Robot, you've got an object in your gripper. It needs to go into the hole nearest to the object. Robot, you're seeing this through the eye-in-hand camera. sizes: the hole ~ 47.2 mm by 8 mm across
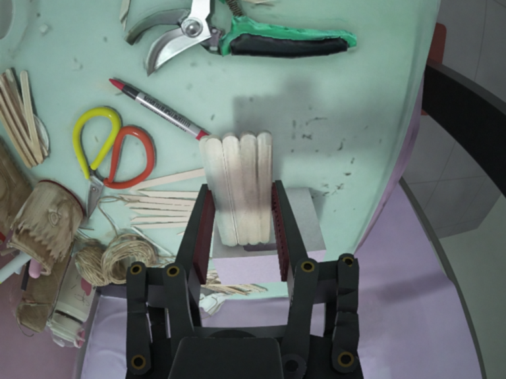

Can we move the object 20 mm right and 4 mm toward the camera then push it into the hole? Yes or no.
Yes. It's already straight, so go ahead.

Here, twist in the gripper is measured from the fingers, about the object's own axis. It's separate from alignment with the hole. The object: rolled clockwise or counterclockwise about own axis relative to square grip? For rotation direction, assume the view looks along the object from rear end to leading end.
counterclockwise

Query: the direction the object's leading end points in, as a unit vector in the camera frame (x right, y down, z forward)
[0.04, 0.71, 0.70]

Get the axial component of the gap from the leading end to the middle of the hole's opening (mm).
2

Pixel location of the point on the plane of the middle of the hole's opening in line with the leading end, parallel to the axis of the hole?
[246, 244]
